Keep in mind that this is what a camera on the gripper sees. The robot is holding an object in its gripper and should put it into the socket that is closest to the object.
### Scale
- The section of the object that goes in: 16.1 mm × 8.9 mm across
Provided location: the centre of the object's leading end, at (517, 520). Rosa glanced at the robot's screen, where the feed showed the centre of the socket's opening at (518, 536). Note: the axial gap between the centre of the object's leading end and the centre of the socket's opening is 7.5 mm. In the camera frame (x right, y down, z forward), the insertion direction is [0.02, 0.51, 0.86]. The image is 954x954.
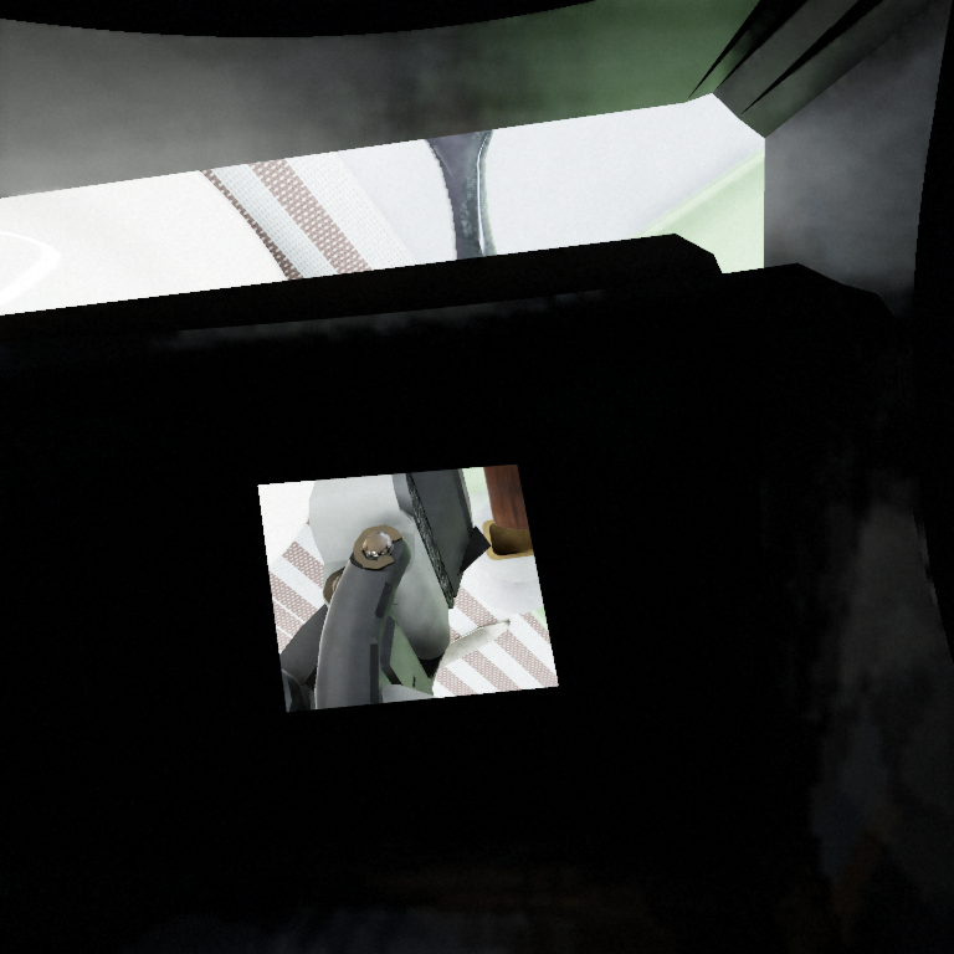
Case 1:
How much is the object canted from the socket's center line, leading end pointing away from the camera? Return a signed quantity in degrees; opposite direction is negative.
+1
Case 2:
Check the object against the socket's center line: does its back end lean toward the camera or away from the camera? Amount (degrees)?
toward, 1°
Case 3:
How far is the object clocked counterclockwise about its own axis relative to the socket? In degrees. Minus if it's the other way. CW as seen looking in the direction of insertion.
-19
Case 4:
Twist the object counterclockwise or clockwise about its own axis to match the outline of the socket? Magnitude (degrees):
counterclockwise, 19°
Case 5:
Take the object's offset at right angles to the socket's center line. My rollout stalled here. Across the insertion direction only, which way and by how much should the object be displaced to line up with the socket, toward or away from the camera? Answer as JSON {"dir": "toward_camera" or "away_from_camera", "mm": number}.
{"dir": "toward_camera", "mm": 2.8}
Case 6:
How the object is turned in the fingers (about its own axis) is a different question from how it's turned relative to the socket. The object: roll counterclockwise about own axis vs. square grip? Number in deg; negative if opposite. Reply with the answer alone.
-14
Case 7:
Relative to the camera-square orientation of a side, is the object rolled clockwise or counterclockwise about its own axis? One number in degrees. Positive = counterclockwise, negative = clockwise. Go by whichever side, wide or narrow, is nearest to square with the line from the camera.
-17
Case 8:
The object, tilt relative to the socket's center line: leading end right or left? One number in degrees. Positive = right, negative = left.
+6
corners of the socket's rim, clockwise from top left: (488, 523), (542, 516), (549, 549), (493, 556)
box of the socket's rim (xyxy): [488, 516, 549, 556]
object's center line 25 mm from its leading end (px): (512, 485)
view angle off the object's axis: 26°
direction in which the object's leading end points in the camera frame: [0.13, 0.50, 0.86]
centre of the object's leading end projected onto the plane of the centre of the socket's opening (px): (517, 529)
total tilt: 6°
